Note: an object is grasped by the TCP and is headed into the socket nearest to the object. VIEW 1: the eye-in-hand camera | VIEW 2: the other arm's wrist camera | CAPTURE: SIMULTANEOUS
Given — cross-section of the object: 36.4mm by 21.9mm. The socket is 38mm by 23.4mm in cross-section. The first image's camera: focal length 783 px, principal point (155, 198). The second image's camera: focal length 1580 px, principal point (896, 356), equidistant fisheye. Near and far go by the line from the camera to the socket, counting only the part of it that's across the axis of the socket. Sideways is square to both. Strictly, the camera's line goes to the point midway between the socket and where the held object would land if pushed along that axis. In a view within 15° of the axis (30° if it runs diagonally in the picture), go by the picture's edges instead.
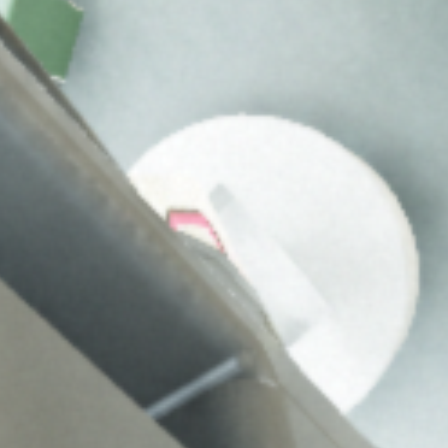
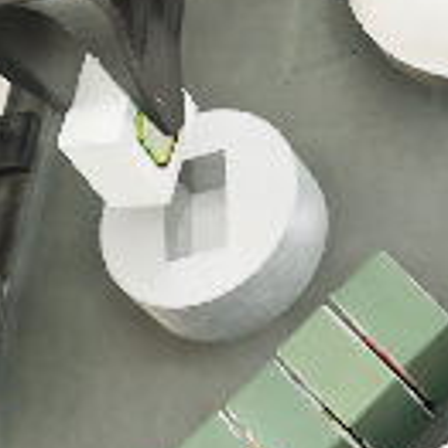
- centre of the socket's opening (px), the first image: (238, 277)
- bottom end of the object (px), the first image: (193, 288)
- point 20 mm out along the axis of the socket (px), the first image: (210, 282)
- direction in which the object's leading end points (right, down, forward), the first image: [0.35, -0.01, 0.94]
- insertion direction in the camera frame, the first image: [0.38, 0.04, 0.92]
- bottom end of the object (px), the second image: (154, 157)
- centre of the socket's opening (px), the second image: (195, 204)
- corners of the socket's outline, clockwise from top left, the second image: (164, 165), (225, 147), (228, 246), (164, 263)
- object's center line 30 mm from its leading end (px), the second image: (112, 103)
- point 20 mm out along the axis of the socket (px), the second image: (169, 176)
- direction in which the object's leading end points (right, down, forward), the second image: [0.05, 0.44, 0.90]
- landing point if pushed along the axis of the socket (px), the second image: (195, 203)
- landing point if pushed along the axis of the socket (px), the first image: (239, 279)
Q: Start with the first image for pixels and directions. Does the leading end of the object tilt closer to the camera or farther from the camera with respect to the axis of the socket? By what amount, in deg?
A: farther, 1°
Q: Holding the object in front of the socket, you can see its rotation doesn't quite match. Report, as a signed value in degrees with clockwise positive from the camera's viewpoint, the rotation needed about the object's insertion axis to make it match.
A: -14 degrees
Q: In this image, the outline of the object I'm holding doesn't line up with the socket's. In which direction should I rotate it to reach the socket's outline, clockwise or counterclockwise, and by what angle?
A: Counterclockwise, 14°.
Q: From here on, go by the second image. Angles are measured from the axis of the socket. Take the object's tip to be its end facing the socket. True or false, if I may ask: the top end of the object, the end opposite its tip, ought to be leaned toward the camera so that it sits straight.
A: True
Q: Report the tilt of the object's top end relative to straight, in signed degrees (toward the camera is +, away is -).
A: -3°
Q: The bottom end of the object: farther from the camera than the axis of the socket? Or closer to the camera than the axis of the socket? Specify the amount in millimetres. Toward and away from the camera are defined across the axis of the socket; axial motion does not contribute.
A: 0 mm
